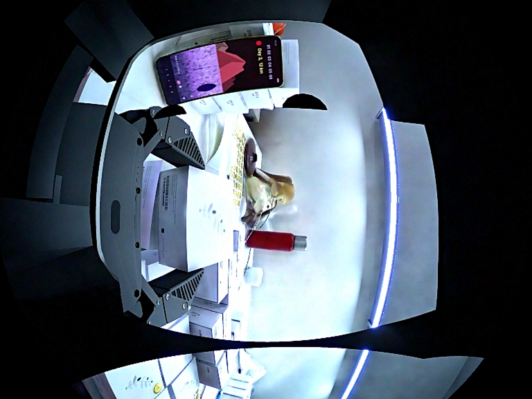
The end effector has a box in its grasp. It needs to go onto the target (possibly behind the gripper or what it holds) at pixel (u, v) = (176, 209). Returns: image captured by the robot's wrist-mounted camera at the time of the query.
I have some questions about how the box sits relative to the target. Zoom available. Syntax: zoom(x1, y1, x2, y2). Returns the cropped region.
zoom(90, 140, 280, 330)
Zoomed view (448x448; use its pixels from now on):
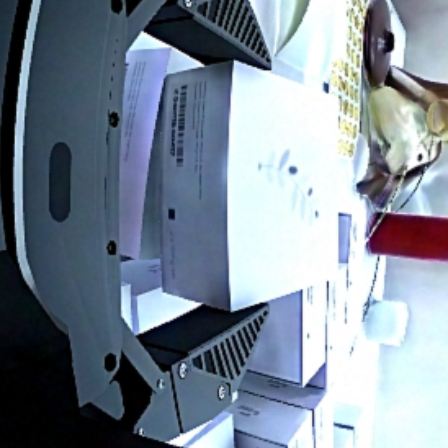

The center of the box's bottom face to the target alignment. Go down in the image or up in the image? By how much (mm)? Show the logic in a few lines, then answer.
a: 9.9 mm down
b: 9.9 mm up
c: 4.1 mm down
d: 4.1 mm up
Leading end at [223, 185], target at [203, 164]
Gap along the axis ≈ 14.5 mm
Pushed straight on, it lands at [202, 182]
Its miss has a component of 18.2 px down in the image
Scale that way ≈ 1.83 px/mm
Offset = 18.2 / 1.83 = 9.9 mm
Answer: b

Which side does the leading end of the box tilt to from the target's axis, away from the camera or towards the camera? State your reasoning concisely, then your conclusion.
If it were straight, the box would be seen about 56° from end-on
It's seen about 45° from end-on
Its back end leans 56 - 45 = 11° towards the camera, so its leading end points away from the camera
Answer: away

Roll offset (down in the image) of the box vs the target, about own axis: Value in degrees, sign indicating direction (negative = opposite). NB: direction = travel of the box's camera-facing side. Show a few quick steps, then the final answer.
Across its leading end, its midline runs from [225, 279] to [227, 90]
Matched to the target, that would run from [219, 280] to [232, 92]
So it's rolled about 5° down in the image
Answer: 5

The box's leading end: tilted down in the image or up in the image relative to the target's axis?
down

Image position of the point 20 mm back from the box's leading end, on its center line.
[250, 185]

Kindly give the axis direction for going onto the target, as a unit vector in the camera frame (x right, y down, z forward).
[-0.98, -0.06, 0.16]

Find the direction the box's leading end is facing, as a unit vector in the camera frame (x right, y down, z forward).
[-0.94, 0.04, 0.35]
